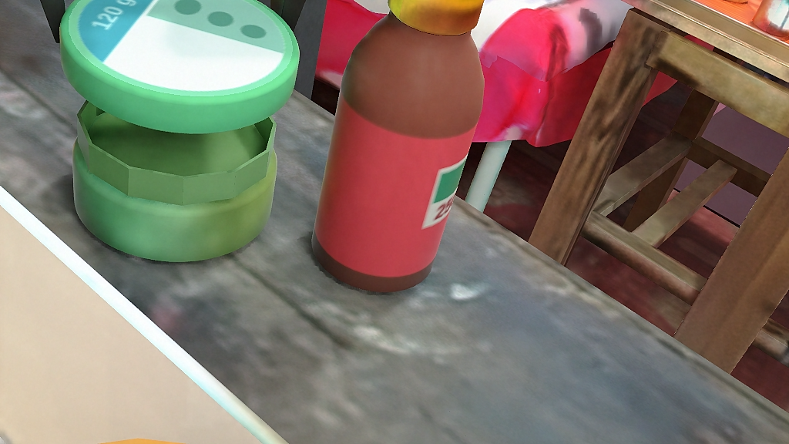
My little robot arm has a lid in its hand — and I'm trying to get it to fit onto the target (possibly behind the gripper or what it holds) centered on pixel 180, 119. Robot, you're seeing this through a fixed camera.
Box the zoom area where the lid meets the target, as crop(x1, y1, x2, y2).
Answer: crop(0, 0, 390, 390)
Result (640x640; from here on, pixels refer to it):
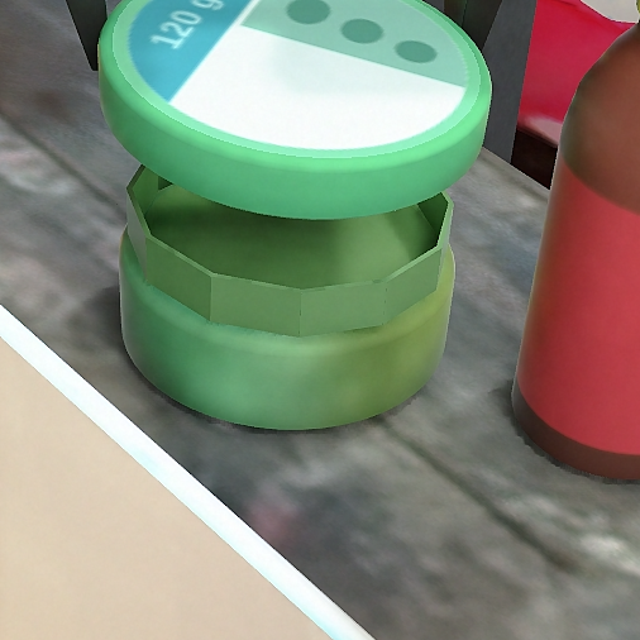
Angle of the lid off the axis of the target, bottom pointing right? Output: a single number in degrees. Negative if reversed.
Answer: -1.0
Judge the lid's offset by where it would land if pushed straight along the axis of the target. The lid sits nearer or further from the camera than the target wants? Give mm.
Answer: Nearer, 8.2 mm.
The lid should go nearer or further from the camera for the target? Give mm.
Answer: Further, 8.2 mm.
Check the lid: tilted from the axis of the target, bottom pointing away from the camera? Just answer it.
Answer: Yes
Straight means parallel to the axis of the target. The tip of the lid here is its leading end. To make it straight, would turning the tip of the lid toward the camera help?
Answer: Yes
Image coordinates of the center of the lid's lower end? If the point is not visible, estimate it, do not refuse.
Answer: (298, 110)
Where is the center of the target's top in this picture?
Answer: (295, 195)
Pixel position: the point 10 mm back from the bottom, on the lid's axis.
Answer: (301, 74)
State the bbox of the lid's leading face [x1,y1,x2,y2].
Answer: [102, 14, 480, 224]
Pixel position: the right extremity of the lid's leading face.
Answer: (480, 130)
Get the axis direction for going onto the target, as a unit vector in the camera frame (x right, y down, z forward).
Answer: [-0.20, 0.76, 0.62]
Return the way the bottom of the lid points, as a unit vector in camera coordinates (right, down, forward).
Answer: [-0.23, 0.72, 0.65]
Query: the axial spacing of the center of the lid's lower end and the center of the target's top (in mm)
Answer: 30.0
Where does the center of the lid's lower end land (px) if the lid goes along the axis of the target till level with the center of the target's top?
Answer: (293, 213)
